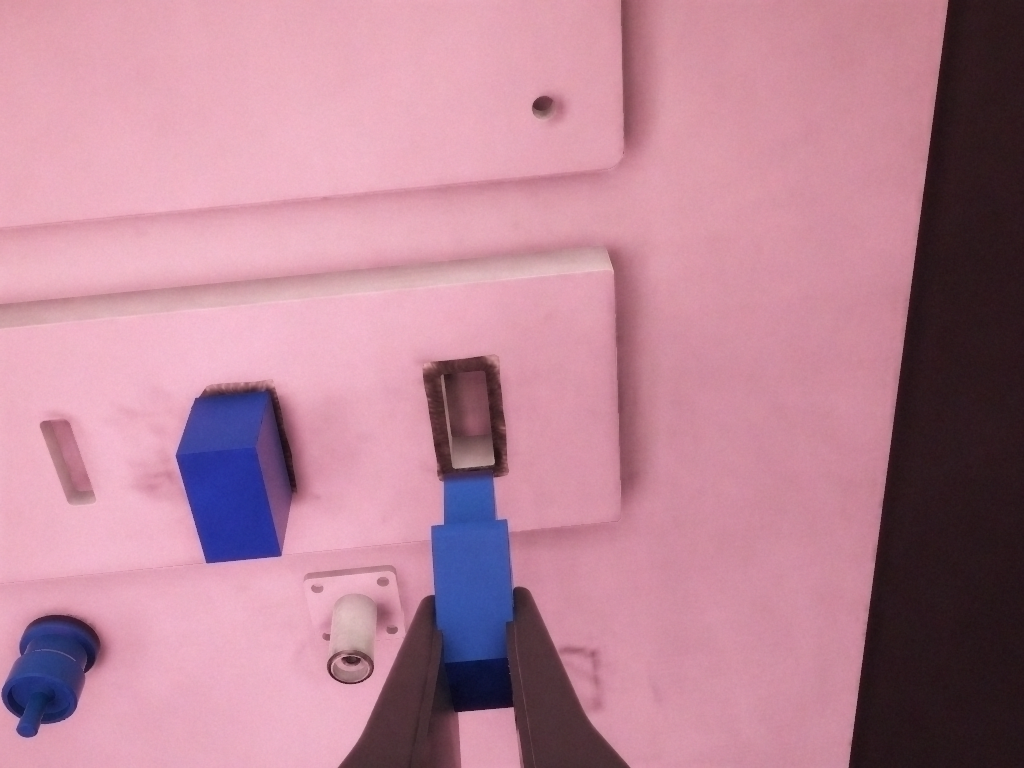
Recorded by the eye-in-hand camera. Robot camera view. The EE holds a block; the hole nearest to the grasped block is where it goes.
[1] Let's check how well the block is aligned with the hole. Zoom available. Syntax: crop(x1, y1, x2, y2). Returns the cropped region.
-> crop(230, 140, 840, 750)
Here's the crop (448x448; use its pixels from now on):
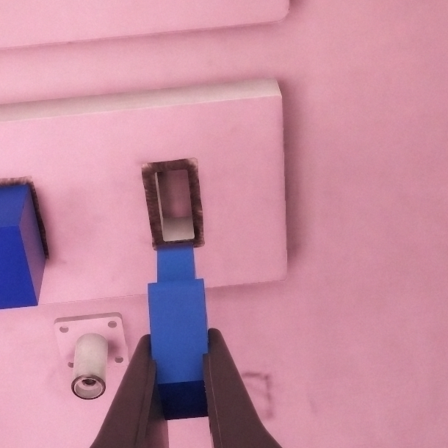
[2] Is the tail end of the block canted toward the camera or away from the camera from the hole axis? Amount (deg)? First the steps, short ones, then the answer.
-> If it were straight, the block would be seen about 39° from end-on
It's seen about 46° from end-on
Its tail end leans 46 - 39 = 7° away from the camera, so its leading end points toward the camera
Final answer: away, 7°
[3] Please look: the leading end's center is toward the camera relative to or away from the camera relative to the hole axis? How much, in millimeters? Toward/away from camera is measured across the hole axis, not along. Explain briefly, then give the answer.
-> Leading end at (179, 279), hole at (175, 207)
Gap along the axis ≈ 33.2 mm
Pushed straight in, it lands at (174, 184)
Its miss has a component of 22.7 px toward the camera
Scale that way ≈ 3.79 px/mm
Offset = 22.7 / 3.79 = 6.0 mm
Final answer: toward, 6.0 mm
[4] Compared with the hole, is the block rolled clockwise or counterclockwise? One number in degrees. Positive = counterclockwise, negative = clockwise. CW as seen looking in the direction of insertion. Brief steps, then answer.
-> Across its leading end, its midline runs from (162, 281) to (196, 278)
Matched to the hole, that would run from (162, 281) to (196, 278)
So it's rolled about 0°
Final answer: 0
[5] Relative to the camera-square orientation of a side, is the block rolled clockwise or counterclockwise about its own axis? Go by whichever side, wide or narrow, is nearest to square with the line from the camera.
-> counterclockwise
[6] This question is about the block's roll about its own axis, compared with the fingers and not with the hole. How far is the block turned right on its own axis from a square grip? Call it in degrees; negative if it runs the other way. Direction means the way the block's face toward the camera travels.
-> +1
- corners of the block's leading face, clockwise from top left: (156, 245), (192, 241), (200, 311), (166, 314)
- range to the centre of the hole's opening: 17.9 cm
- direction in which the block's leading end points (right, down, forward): [-0.06, -0.63, 0.78]
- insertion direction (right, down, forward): [-0.06, -0.52, 0.85]
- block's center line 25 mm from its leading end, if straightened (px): (184, 379)
